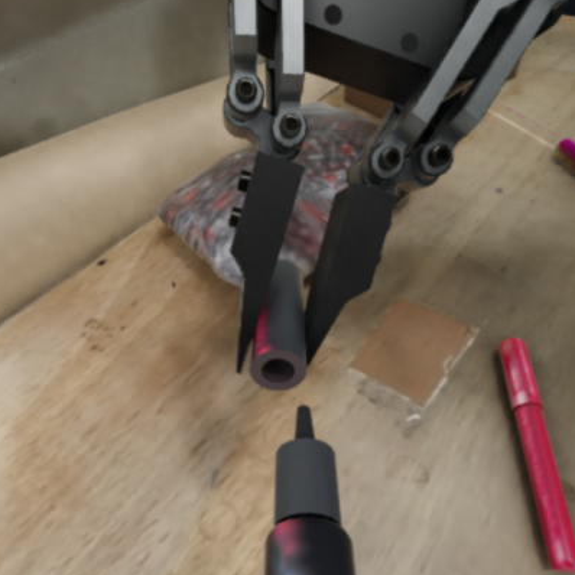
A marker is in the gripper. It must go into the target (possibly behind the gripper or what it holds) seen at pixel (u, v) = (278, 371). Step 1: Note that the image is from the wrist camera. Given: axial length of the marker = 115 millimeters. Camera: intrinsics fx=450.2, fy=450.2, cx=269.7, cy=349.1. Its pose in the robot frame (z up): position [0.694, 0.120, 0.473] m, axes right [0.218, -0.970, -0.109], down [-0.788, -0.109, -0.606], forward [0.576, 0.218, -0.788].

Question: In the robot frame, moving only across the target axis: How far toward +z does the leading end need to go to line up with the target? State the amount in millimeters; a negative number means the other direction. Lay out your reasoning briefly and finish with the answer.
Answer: Move to the right ≈ -6.1 mm, along [0.19, -0.98, -0.07]
Move away from the viewer ≈ 10.4 mm, along [-0.21, 0.03, -0.98]
z: -6.1 × -0.07 + 10.4 × -0.98 = -9.8 mm
So: -9.8
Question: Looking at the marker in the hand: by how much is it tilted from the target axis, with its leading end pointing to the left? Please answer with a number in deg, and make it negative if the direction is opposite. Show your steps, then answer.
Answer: Leading end at (303, 408)
30 mm back along its center line: (308, 545)
If it were straight, that would be at (307, 545)
The difference has a component of 0.2 px to the right
At about 6.05 px/mm, that's 0.2 / 6.05 = 0.0 mm
Its rear end leans asin(0.0 / 30) = 0° that way
So: 0
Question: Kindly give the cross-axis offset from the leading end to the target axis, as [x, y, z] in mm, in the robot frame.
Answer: [-3.4, 6.3, -9.7]
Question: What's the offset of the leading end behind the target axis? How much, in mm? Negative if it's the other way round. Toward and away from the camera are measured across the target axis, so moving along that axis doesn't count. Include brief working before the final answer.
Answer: Leading end at (303, 408), target at (278, 371)
Gap along the axis ≈ 22.5 mm
Pushed straight in, it lands at (301, 341)
Its miss has a component of 29.6 px toward the viewer
Scale that way ≈ 2.84 px/mm
Offset = 29.6 / 2.84 = 10.4 mm
So: -10.4
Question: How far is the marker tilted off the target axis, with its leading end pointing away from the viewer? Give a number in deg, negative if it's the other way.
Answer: 0
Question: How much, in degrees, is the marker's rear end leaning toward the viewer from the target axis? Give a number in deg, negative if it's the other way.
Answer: 0
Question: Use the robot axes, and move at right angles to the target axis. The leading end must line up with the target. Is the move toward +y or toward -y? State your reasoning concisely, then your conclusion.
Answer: Move to the right ≈ -6.1 mm, along [0.19, -0.98, -0.07]
Move away from the viewer ≈ 10.4 mm, along [-0.21, 0.03, -0.98]
y: -6.1 × -0.98 + 10.4 × 0.03 = 6.3 mm
So: +y
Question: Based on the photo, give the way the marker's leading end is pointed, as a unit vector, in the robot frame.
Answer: [0.96, 0.21, -0.20]
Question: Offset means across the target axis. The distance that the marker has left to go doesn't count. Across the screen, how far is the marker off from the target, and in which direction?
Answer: 6.1 mm to the right
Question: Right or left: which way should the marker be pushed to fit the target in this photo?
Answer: It should be pushed to the left.
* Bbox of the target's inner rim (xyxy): [261, 358, 294, 382]
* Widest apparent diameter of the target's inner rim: 33 px
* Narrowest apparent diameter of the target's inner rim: 24 px
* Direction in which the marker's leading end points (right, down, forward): [0.03, -0.66, 0.75]
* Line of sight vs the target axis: 44°
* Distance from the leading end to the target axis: 12.0 mm
